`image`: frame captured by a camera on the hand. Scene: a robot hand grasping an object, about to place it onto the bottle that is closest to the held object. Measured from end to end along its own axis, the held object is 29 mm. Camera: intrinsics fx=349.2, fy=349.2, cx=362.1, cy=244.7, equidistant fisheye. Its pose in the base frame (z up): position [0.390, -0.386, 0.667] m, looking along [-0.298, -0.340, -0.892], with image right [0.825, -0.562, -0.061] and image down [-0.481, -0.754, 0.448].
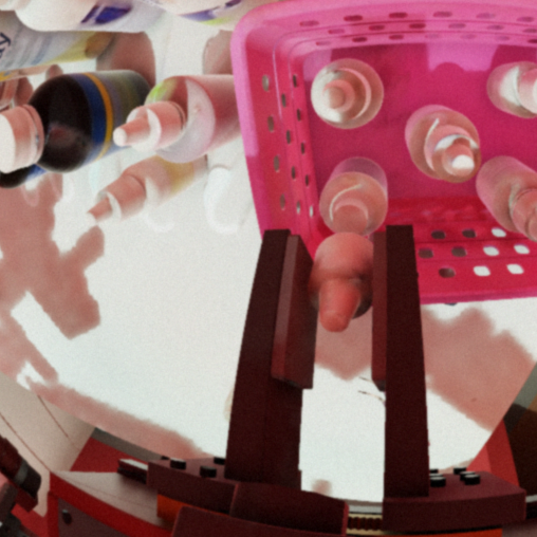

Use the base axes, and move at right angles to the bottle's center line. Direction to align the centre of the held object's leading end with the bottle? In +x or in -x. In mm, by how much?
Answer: -x, 2.9 mm
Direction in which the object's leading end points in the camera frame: [0.08, -0.46, 0.88]
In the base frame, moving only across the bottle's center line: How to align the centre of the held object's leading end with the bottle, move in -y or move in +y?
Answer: +y
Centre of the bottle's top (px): (349, 221)
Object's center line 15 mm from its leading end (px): (341, 289)
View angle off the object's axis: 31 deg
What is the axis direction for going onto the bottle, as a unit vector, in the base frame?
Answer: [0.00, 0.00, -1.00]
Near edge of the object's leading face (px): (354, 232)
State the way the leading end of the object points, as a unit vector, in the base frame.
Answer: [0.02, 0.01, -1.00]
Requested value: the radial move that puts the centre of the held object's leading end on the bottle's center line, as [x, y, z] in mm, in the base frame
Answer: [-2.9, 0.7, 0.0]
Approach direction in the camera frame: [0.06, -0.45, 0.89]
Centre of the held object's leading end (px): (347, 261)
